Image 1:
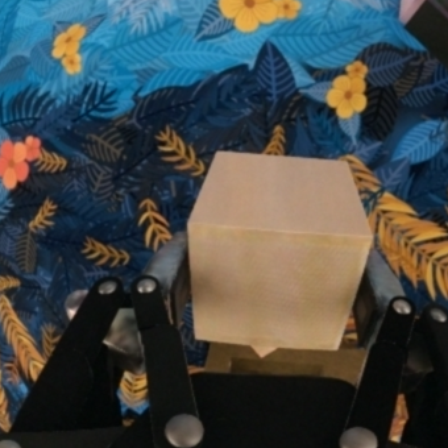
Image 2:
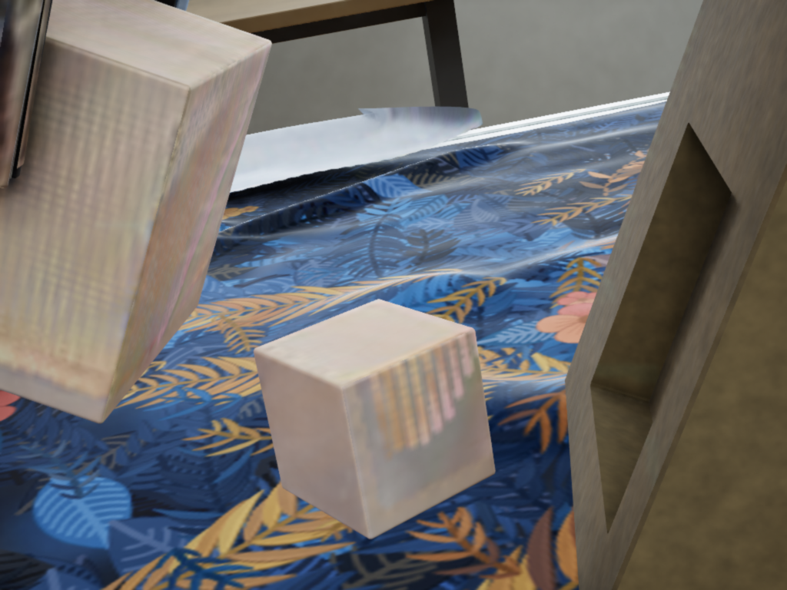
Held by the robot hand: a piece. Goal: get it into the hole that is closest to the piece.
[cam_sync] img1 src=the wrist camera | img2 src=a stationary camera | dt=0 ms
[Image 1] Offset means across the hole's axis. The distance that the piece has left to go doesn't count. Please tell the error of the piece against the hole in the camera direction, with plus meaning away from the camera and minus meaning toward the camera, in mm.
+3.6 mm
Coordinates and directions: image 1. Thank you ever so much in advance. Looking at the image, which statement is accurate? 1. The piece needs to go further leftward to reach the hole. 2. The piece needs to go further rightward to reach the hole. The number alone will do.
2
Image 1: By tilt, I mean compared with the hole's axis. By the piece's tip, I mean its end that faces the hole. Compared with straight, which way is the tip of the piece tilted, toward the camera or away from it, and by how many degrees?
Away from the camera, 2.4°
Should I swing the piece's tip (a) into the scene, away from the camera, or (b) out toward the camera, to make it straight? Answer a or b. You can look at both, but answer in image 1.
b
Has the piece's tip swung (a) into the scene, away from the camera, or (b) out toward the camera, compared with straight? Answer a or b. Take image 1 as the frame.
a
